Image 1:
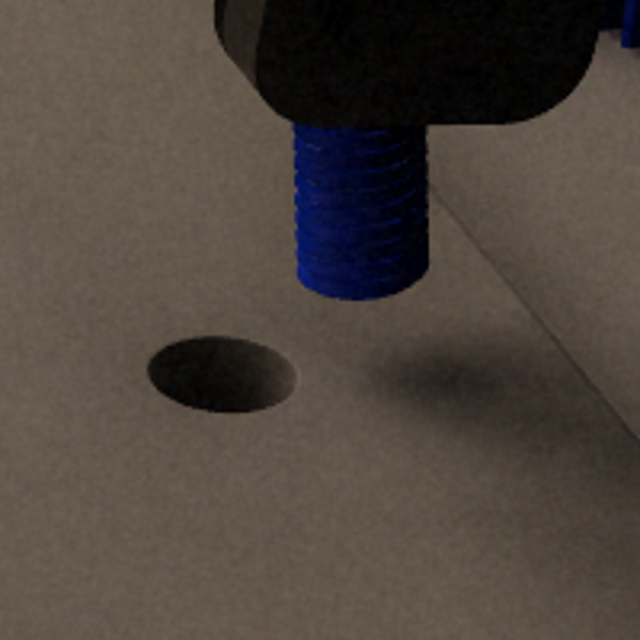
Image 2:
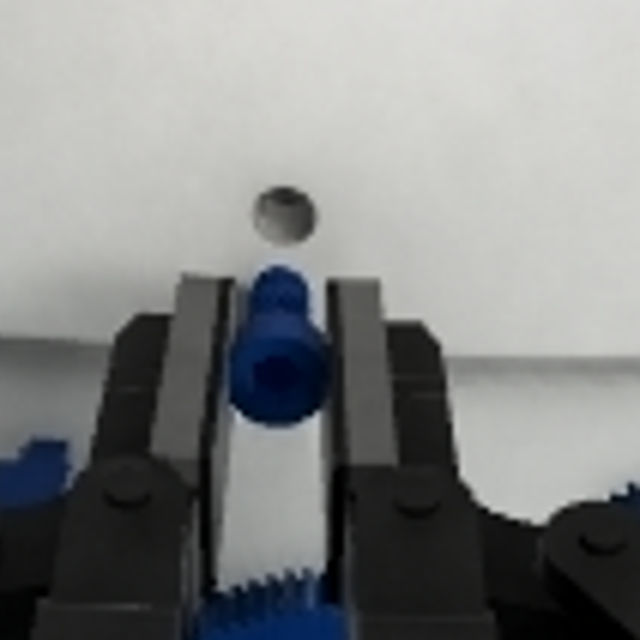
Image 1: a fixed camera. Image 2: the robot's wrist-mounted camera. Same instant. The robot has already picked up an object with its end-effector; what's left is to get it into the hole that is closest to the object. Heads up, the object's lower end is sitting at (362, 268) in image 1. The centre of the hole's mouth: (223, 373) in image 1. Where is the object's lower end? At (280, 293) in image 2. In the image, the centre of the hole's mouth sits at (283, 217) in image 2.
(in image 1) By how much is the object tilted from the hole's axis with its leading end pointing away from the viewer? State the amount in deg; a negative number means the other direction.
+1

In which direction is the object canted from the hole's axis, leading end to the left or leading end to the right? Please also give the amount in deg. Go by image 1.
Right, 5 deg

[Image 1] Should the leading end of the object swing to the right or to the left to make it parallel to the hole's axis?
Left

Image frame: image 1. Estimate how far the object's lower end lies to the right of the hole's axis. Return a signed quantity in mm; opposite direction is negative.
+8.0

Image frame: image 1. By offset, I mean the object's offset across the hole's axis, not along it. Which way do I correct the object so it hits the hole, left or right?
left

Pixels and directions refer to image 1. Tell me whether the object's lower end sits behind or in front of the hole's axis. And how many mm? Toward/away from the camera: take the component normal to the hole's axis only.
Behind, 3.6 mm
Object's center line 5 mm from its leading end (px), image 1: (361, 197)
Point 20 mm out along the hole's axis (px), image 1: (246, 86)
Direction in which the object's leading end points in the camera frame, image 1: [0.01, 0.87, 0.48]
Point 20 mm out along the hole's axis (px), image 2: (277, 284)
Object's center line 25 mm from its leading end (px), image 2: (277, 372)
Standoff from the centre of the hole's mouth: 6.1 mm
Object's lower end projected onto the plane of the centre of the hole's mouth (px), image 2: (282, 273)
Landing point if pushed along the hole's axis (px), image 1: (355, 354)

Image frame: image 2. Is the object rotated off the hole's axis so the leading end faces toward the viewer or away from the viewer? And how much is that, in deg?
Away, 5 deg

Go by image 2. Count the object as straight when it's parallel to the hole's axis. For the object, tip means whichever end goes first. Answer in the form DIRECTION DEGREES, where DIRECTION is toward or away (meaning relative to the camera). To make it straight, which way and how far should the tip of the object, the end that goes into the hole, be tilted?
toward 5
